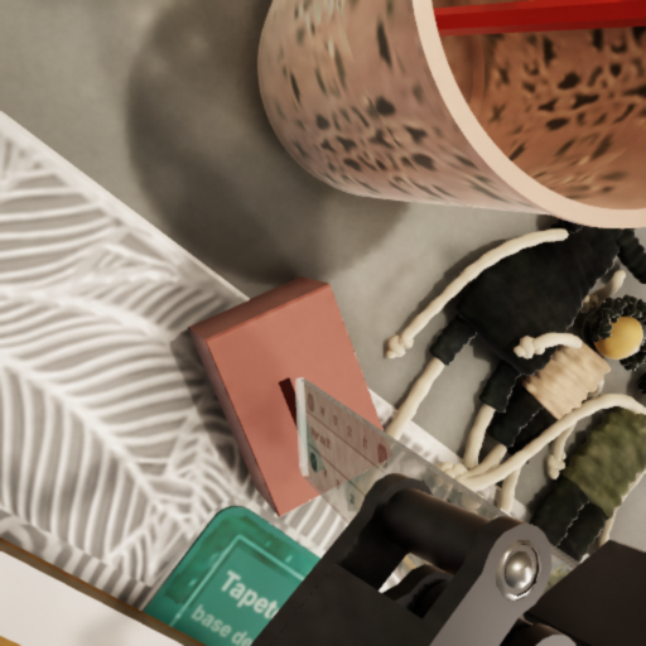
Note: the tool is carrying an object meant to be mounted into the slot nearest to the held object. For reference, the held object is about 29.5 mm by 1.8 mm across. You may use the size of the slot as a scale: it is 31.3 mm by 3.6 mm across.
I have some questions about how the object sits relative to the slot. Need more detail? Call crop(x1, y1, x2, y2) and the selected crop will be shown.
crop(200, 320, 420, 540)
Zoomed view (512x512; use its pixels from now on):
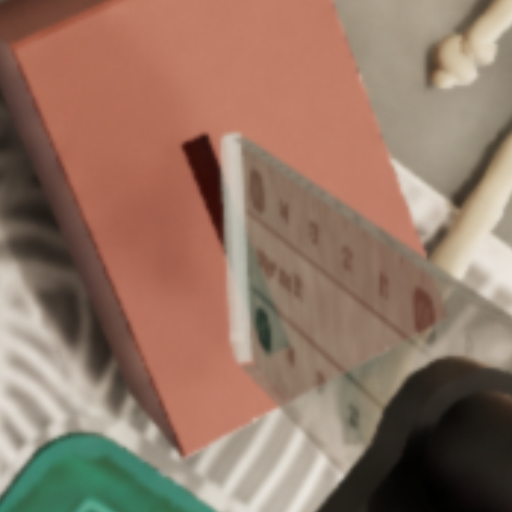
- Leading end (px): (232, 243)
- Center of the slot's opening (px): (236, 246)
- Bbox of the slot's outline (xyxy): [180, 132, 290, 357]
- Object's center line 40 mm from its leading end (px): (346, 342)
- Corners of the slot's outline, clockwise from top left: (180, 144), (206, 132), (290, 344), (266, 357)
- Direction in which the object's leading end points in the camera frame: [-0.33, -0.14, 0.93]
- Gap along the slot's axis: 2.7 mm
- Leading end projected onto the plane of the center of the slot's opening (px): (225, 237)

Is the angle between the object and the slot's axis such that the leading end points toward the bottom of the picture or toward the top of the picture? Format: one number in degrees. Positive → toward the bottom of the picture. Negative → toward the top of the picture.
-0.1

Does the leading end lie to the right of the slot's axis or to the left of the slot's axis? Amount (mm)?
Left, 1.6 mm

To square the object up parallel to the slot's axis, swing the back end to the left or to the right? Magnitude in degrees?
Right, 1.5°

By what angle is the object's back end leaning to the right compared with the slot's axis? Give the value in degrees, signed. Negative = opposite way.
-1.5

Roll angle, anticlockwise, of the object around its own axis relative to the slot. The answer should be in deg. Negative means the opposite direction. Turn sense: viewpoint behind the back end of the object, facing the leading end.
-18.5

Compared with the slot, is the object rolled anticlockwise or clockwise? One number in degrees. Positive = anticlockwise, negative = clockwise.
-18.5

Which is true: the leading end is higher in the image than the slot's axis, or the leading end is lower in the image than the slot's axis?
Higher
